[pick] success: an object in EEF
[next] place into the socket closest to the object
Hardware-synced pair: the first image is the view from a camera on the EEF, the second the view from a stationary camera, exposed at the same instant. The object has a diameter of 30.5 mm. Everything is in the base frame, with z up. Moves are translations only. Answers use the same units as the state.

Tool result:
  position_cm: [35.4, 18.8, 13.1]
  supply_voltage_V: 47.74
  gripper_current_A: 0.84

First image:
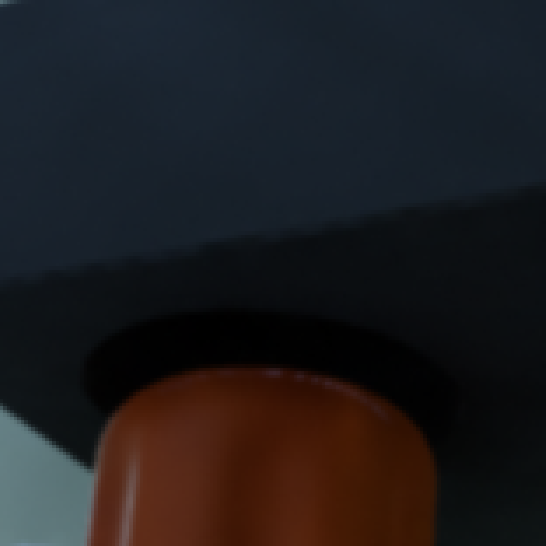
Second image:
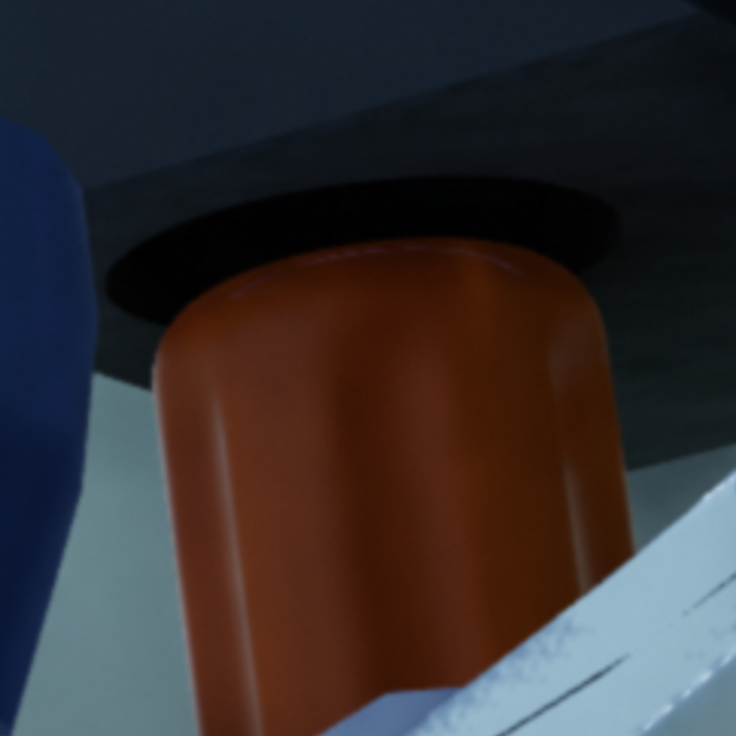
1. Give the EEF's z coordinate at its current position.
13.1
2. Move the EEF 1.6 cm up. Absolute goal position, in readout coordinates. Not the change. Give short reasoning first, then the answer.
Now at [35.4, 18.8, 13.1]
Move by [0.0, 0.0, 1.6]
x: 35.4 + 0.0 = 35.4
y: 18.8 + 0.0 = 18.8
z: 13.1 + 1.6 = 14.7
Answer: [35.4, 18.8, 14.7]
